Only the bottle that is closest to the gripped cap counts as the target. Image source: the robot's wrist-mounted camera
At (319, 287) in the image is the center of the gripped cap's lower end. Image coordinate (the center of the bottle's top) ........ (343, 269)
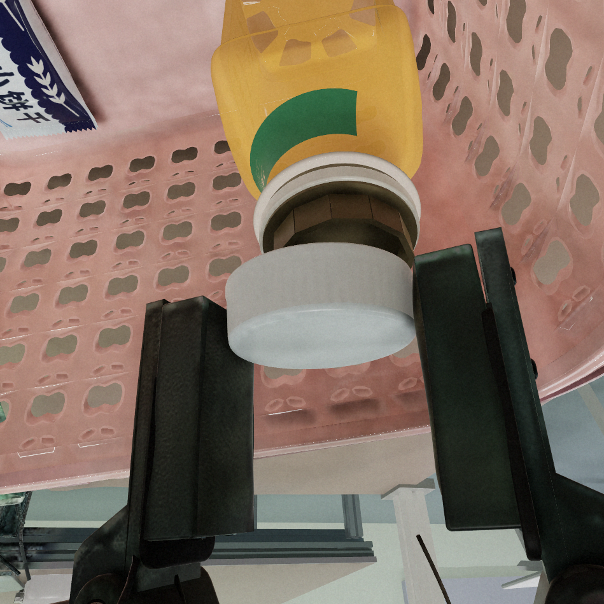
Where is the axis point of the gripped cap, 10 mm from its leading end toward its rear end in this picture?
(322, 332)

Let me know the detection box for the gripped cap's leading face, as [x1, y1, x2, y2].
[225, 241, 411, 320]

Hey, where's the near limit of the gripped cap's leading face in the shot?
(310, 242)

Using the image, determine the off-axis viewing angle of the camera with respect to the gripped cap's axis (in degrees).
66

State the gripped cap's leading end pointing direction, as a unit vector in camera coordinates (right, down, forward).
[-0.07, -0.93, 0.37]

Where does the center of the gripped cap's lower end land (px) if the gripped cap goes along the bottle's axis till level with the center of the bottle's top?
(316, 252)

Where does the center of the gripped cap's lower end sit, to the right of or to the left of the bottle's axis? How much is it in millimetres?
6 mm left

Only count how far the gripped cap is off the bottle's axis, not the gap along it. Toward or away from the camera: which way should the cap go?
Away from the camera

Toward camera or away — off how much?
7 mm toward the camera.

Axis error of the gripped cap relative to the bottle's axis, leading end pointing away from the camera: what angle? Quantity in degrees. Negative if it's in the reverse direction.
-14

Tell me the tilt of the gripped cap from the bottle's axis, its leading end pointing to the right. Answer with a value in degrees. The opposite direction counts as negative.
1

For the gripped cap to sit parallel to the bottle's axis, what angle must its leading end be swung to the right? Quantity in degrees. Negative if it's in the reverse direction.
-1
